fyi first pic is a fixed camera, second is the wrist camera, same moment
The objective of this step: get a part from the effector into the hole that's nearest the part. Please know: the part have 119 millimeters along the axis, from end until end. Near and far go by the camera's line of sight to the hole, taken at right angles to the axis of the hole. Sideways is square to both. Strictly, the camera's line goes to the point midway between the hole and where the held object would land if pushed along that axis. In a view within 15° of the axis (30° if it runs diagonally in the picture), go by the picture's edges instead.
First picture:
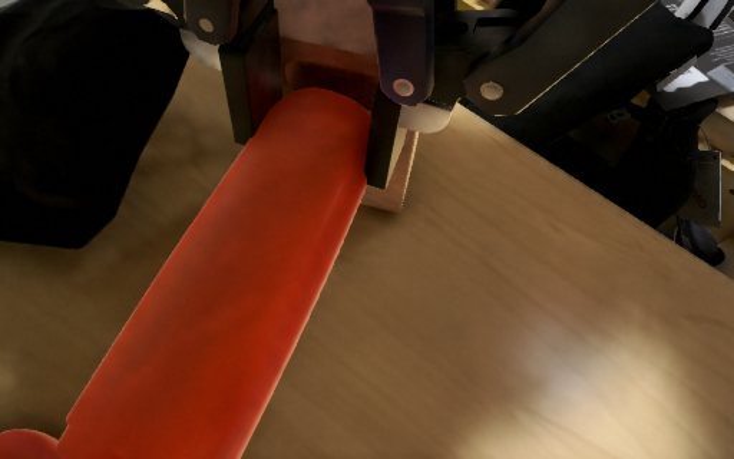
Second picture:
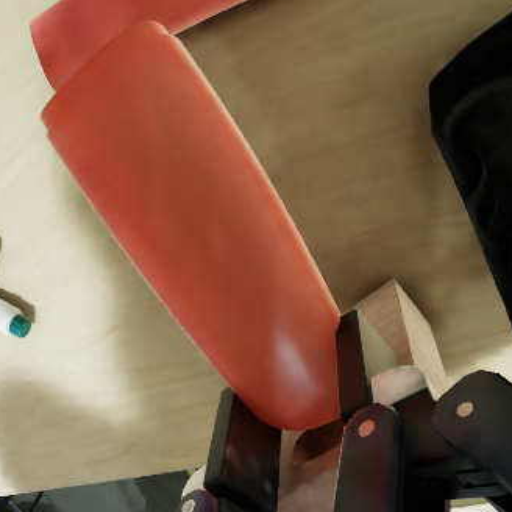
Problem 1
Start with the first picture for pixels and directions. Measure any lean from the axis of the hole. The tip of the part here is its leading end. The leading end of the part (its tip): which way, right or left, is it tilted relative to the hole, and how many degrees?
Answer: Right, 10°

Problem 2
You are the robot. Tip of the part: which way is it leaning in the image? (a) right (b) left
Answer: a

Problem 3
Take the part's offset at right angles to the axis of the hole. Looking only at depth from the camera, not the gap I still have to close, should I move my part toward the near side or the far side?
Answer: Toward the near side.

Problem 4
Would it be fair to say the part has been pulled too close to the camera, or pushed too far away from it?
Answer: pushed

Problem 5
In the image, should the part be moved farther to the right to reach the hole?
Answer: No

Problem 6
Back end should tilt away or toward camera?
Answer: toward

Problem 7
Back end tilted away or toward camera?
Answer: away
